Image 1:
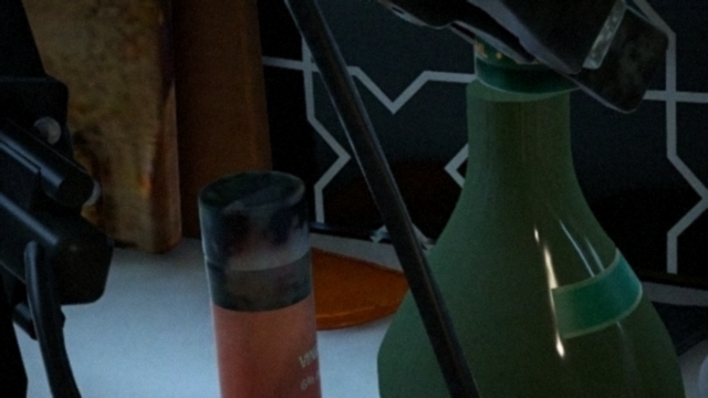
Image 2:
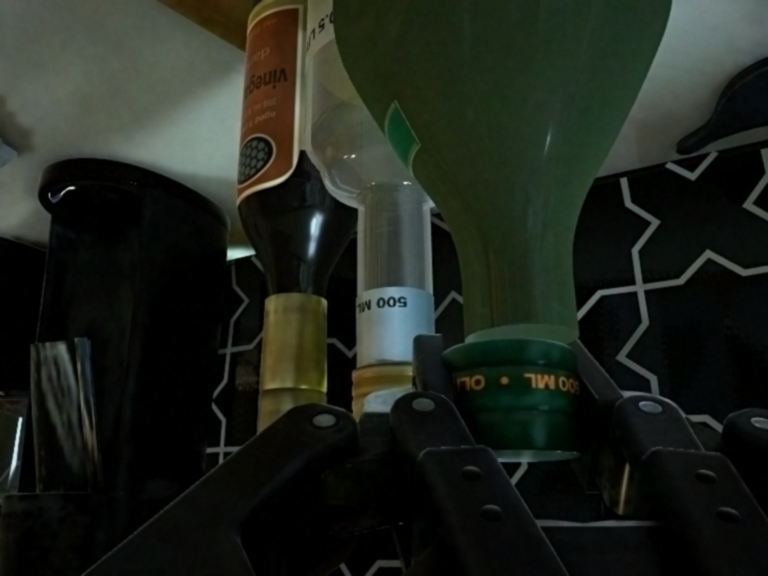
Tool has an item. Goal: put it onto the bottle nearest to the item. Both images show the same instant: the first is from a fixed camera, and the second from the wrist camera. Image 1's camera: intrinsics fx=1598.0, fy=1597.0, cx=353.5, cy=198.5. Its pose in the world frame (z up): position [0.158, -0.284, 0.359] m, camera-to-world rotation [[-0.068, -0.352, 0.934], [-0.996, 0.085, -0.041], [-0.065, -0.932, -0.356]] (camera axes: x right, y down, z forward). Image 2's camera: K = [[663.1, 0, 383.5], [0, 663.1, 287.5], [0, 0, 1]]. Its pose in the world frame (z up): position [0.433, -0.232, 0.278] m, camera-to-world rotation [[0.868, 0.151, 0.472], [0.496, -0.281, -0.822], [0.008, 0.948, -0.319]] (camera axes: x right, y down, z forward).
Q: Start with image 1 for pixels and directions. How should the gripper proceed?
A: Move the item 5.4 mm left and 1.1 mm closer to the camera. Then push it straight on.
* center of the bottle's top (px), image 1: [517, 86]
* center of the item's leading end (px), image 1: [539, 75]
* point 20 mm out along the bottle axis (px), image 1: [515, 7]
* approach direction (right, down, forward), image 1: [0.06, 0.93, 0.36]
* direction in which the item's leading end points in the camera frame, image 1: [0.06, 0.93, 0.37]
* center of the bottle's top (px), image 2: [521, 339]
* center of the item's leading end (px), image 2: [506, 353]
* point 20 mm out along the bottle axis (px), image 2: [528, 429]
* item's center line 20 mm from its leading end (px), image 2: [511, 442]
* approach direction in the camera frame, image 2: [-0.01, -0.95, 0.32]
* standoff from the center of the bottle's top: 2.2 mm
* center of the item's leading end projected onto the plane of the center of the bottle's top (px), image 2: [506, 344]
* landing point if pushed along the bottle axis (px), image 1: [539, 84]
